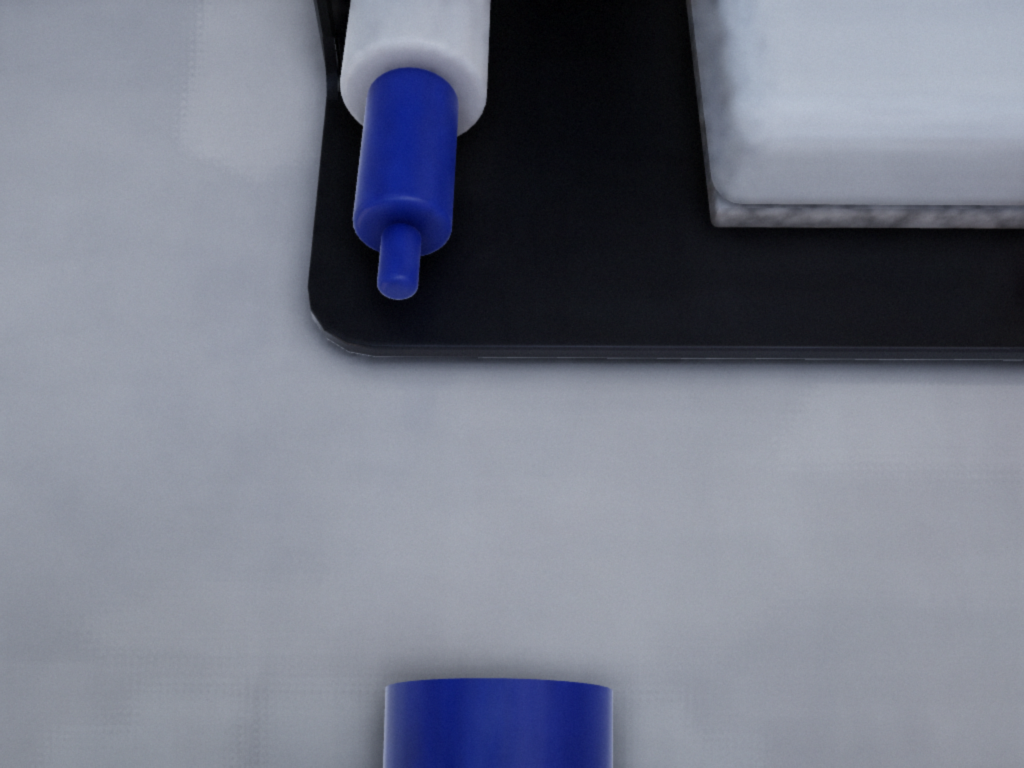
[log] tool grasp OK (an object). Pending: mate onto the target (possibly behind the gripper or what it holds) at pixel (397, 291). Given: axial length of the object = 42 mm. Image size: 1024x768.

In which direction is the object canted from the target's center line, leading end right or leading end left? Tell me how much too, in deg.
0°
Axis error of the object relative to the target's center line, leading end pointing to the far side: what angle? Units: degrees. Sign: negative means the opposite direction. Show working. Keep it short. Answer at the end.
If it were straight, the object would be seen about 78° from end-on
It's seen about 85° from end-on
Its tail end leans 85 - 78 = 7° to the far side, so its leading end points to the near side
Answer: -7
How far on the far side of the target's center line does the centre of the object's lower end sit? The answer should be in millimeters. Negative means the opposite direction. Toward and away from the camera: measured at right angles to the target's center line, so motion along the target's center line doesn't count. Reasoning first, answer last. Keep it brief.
Leading end at x=499, y=690, target at x=397, y=291
Gap along the axis ≈ 42.7 mm
Pushed straight on, it lands at x=501, y=268
Its miss has a component of 27.6 px to the near side
Scale that way ≈ 5.35 px/mm
Offset = 27.6 / 5.35 = 5.2 mm
Answer: -5.2
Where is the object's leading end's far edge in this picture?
x=493, y=700
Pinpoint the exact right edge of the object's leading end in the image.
x=611, y=692
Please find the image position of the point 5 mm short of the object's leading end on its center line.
x=498, y=753
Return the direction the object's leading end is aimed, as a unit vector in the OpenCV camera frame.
[0.01, -0.93, 0.37]
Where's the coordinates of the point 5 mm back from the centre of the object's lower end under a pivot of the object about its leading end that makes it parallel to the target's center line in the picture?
x=498, y=752
